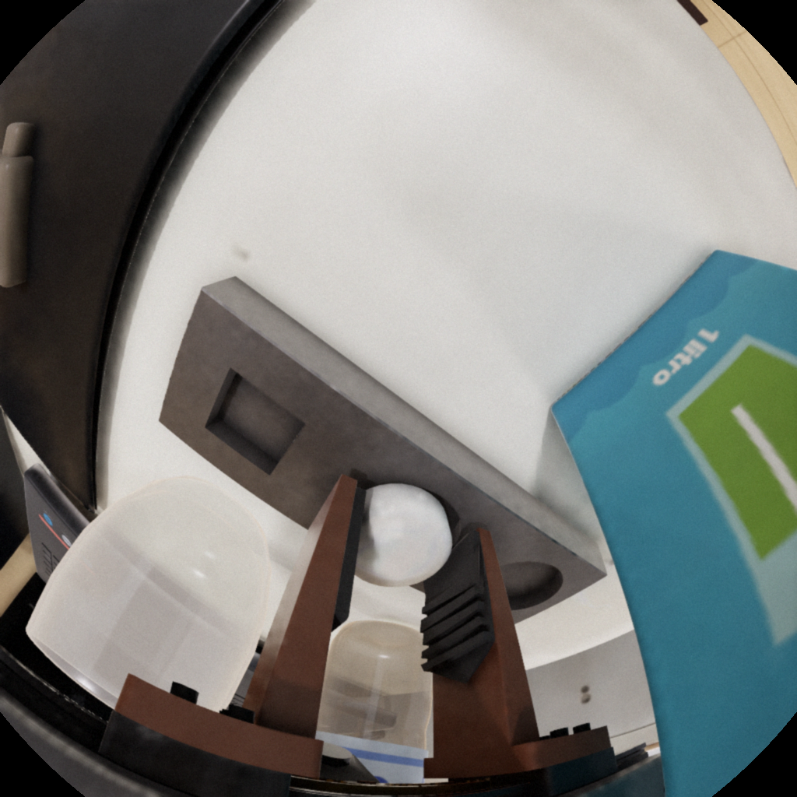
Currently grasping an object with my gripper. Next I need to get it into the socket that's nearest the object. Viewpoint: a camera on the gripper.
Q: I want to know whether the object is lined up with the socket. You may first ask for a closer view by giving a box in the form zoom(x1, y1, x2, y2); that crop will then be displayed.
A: zoom(270, 380, 490, 600)
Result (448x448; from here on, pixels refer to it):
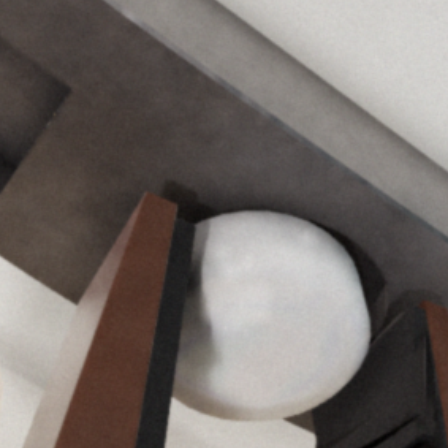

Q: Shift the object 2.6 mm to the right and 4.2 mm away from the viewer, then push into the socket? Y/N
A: No. Tilt the object's back end 10 deg to the left and 10 deg away from the viewer, pivoting on its leading end. Then make that move, and guide it straight in.
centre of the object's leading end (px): x=251, y=297
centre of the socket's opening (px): x=268, y=299
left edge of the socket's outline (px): x=152, y=276
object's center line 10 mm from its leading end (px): x=255, y=343
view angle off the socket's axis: 49 deg
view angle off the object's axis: 40 deg
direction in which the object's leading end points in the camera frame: [-0.06, -0.33, 0.94]
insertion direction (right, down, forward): [0.13, -0.46, 0.88]
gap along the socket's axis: 3.9 mm
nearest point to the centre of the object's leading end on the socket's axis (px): x=265, y=318
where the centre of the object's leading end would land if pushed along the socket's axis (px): x=255, y=278
